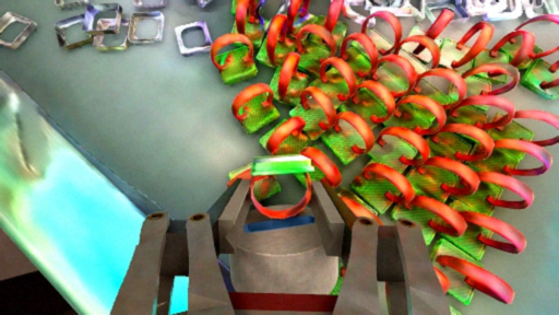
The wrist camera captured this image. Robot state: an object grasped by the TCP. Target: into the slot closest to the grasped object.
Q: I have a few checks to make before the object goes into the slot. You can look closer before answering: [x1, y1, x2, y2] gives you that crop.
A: [220, 140, 350, 270]
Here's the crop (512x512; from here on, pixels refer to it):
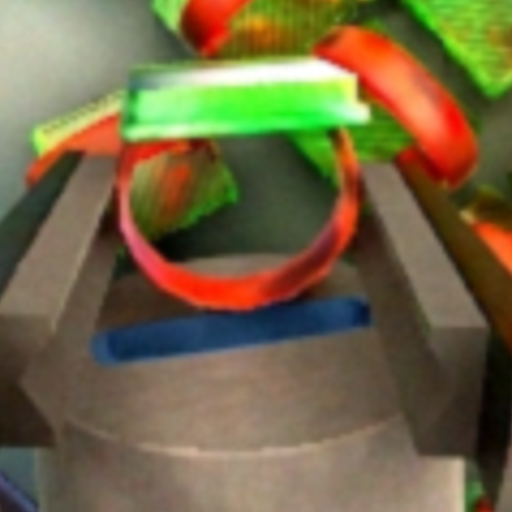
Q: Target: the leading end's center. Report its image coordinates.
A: (242, 302)
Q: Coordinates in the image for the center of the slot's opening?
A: (243, 327)
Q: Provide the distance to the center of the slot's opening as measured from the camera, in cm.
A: 15.8 cm
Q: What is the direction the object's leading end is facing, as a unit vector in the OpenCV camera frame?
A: [0.05, 0.99, 0.12]
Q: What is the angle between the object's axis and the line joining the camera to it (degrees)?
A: 66 degrees
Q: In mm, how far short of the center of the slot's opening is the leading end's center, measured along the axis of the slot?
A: 2.3 mm
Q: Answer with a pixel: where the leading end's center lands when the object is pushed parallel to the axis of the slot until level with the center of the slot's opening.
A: (243, 313)
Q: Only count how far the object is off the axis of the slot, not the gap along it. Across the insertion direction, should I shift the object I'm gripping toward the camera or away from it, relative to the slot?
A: I should shift it toward the camera.
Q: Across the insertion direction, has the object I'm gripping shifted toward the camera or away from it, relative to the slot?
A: It has shifted away from the camera.
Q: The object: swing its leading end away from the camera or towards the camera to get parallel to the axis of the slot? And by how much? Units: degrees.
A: towards, 1 degree
